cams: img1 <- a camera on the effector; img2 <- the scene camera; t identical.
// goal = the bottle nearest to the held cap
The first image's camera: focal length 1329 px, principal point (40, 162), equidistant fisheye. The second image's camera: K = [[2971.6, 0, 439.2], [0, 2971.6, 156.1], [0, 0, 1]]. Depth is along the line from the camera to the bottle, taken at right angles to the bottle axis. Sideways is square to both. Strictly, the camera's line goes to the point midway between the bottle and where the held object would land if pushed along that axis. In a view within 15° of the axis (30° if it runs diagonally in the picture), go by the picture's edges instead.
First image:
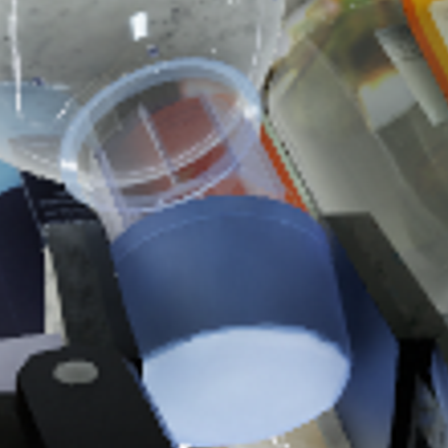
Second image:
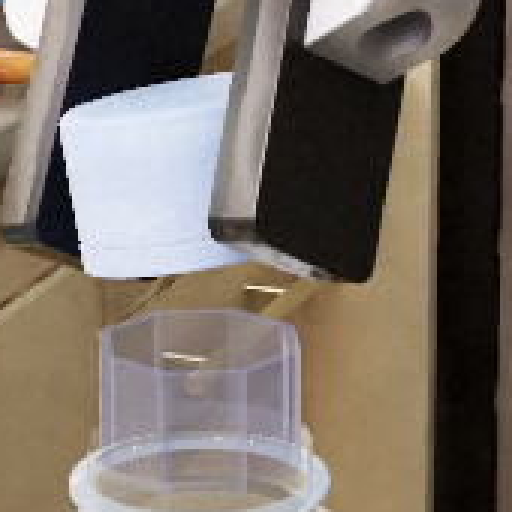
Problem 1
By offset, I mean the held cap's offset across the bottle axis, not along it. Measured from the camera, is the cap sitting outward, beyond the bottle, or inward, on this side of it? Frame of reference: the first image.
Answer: Inward
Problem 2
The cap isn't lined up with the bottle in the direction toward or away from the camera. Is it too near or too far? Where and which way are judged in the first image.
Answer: Too near
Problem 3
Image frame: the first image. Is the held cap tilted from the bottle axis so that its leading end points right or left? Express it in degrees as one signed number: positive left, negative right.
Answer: -12
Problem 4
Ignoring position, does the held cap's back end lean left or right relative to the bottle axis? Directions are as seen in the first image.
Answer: Left
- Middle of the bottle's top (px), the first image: (204, 231)
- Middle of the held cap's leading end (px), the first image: (214, 267)
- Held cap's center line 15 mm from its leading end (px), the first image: (229, 367)
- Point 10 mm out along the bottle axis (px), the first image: (230, 288)
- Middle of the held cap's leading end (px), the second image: (211, 246)
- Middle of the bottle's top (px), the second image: (199, 341)
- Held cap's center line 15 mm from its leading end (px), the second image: (188, 122)
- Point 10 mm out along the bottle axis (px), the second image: (198, 259)
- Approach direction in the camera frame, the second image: [-0.01, 0.96, 0.27]
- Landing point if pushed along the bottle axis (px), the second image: (212, 325)
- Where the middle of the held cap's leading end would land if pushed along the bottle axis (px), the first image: (188, 210)
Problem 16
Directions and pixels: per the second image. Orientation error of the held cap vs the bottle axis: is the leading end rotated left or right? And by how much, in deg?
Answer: Right, 10°
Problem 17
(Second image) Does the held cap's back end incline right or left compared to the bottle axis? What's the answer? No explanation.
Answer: Left
